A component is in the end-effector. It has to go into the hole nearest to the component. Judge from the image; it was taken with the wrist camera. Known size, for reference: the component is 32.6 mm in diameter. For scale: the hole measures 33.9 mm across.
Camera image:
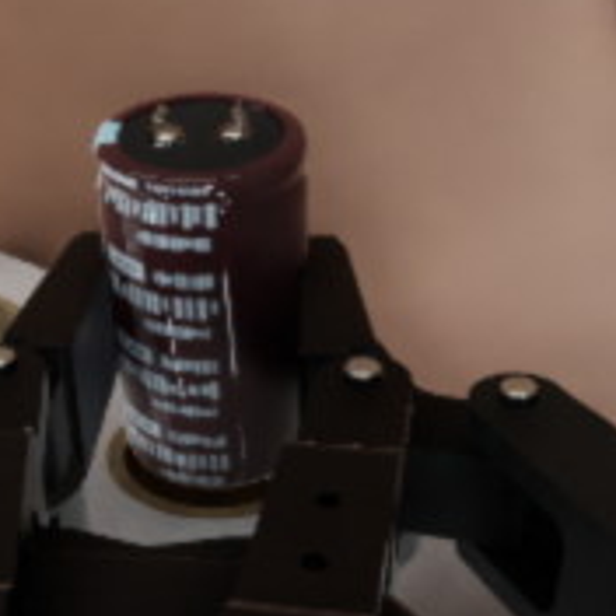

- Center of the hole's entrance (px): (217, 451)
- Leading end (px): (217, 429)
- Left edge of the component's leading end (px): (126, 431)
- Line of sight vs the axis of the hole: 54°
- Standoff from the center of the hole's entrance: 5.2 mm
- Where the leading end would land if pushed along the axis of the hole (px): (218, 451)
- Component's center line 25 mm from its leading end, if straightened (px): (211, 310)
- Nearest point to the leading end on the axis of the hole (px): (216, 428)
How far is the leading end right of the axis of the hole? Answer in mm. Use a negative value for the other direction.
0.2
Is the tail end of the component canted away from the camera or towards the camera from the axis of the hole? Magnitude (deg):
8° towards
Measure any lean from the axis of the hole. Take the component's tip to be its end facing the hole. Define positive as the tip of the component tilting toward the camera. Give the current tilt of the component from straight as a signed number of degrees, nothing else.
-8
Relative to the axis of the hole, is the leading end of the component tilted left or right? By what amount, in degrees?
1° right
